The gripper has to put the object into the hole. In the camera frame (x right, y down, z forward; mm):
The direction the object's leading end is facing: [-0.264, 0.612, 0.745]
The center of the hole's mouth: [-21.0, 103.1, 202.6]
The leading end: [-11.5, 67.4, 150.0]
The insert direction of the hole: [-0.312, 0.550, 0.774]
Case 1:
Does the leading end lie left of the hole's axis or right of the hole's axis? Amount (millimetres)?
left, 10.8 mm

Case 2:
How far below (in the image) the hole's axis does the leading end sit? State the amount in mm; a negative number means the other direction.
+1.4

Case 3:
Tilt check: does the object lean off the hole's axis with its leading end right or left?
right

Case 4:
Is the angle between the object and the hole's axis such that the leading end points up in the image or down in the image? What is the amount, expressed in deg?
down, 3.9°
